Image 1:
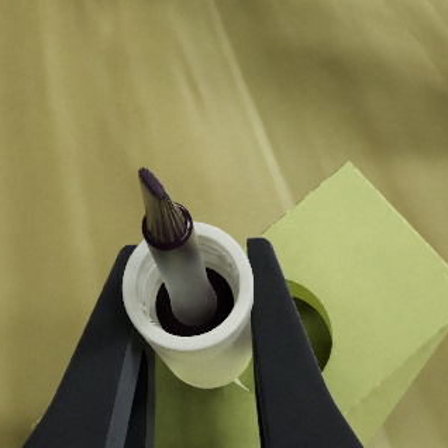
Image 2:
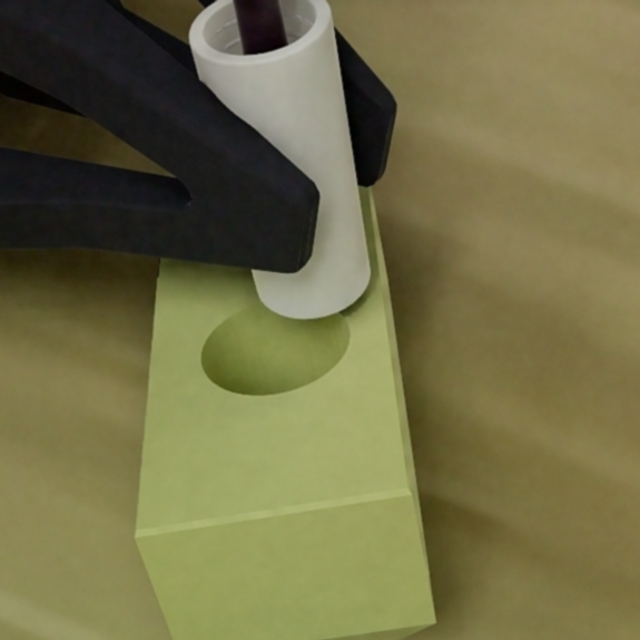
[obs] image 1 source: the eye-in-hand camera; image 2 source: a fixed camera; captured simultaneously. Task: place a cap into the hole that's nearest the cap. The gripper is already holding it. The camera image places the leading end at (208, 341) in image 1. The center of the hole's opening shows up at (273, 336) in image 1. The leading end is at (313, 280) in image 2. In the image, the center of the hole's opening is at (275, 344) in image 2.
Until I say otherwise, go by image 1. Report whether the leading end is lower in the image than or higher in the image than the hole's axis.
Lower
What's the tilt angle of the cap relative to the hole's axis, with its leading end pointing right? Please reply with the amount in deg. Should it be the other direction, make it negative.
-4
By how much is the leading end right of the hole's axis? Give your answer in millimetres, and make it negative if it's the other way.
-11
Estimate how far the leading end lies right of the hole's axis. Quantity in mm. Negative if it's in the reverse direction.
-11
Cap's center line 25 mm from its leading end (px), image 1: (196, 310)
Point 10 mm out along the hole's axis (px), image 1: (269, 329)
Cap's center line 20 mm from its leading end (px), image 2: (289, 164)
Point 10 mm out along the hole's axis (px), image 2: (259, 285)
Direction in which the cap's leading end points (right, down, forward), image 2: [0.16, 0.70, 0.69]
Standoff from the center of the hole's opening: 3 mm
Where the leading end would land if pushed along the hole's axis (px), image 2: (317, 296)
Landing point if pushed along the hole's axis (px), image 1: (210, 343)
